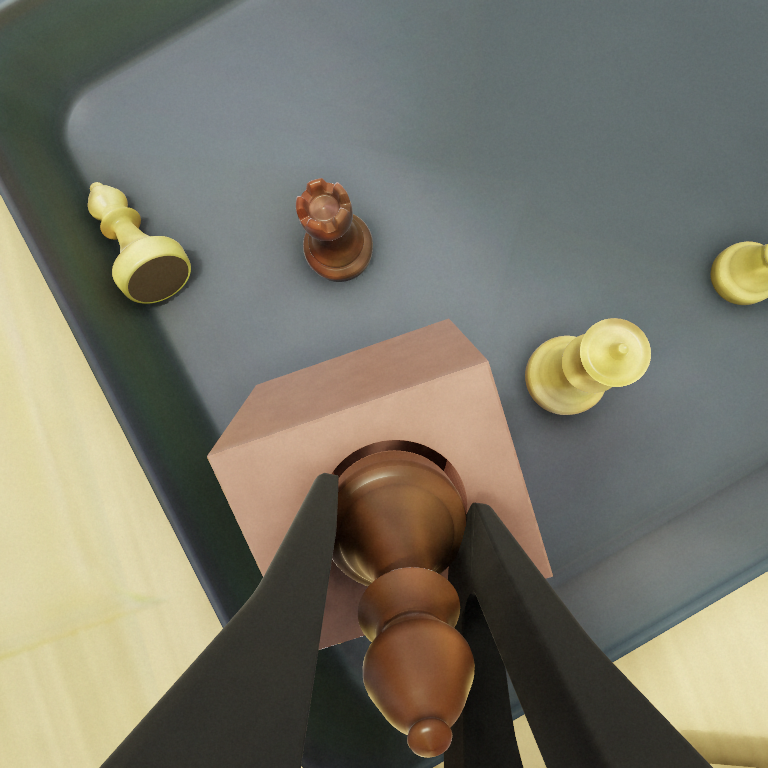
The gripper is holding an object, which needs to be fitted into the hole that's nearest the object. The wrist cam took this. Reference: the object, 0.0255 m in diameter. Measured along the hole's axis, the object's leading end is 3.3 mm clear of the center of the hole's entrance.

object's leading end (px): [392, 507]
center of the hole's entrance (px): [394, 508]
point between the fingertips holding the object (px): [397, 510]
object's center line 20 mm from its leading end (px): [402, 573]
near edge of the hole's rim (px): [387, 440]
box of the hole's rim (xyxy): [321, 440, 467, 572]
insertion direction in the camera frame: [-0.03, -0.27, 0.96]
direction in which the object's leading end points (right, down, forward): [-0.07, -0.30, 0.95]
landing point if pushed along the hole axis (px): [391, 499]
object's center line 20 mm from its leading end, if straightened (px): [398, 569]

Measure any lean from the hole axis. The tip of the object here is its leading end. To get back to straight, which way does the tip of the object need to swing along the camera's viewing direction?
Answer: Away from the camera

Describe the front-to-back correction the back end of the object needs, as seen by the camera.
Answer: Leaning toward the camera

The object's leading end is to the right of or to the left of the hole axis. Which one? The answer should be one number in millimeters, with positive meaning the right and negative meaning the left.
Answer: -0.4

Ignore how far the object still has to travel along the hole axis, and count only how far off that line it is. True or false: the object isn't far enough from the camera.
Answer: True

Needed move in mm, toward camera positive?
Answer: -2.0 mm

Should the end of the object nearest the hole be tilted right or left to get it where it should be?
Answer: right

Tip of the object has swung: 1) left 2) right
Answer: 1
